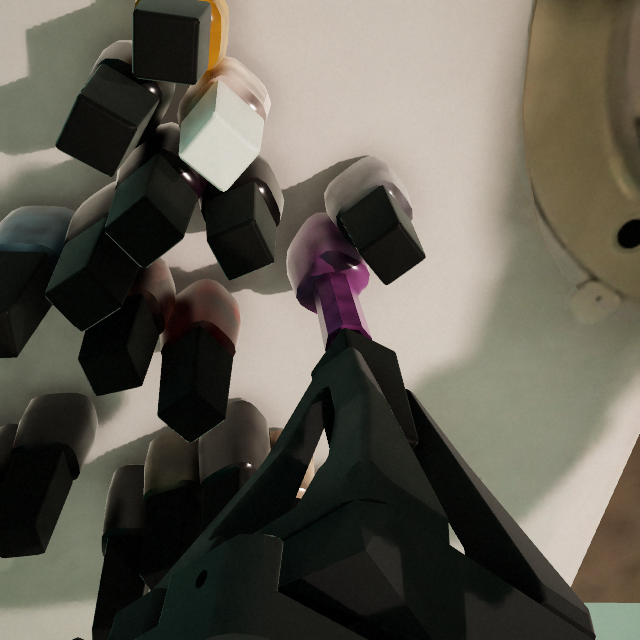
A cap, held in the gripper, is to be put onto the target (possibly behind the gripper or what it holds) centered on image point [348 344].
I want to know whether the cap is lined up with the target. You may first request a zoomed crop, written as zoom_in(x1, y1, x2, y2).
zoom_in(300, 280, 430, 410)
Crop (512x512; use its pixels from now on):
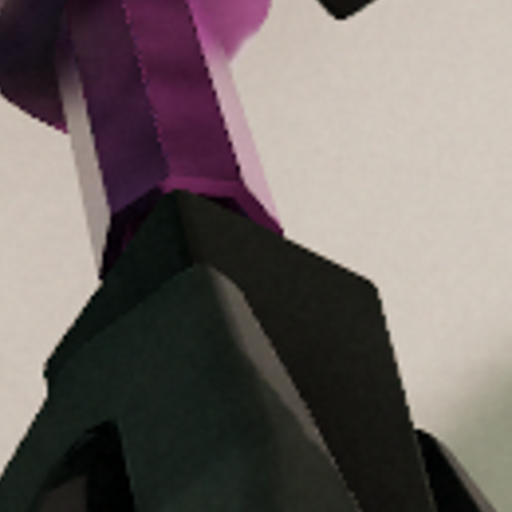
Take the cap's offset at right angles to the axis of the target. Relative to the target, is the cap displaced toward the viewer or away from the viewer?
Away from the viewer
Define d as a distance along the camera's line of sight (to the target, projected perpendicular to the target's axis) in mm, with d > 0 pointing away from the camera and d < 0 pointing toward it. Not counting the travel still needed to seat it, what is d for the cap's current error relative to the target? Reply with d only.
1.5
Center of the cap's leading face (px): (210, 330)
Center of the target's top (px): (190, 254)
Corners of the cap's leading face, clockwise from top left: (172, 182), (385, 286), (245, 469), (35, 374)
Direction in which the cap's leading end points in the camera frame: [-0.10, -0.50, 0.86]
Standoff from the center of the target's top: 8.7 mm
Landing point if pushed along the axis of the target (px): (194, 269)
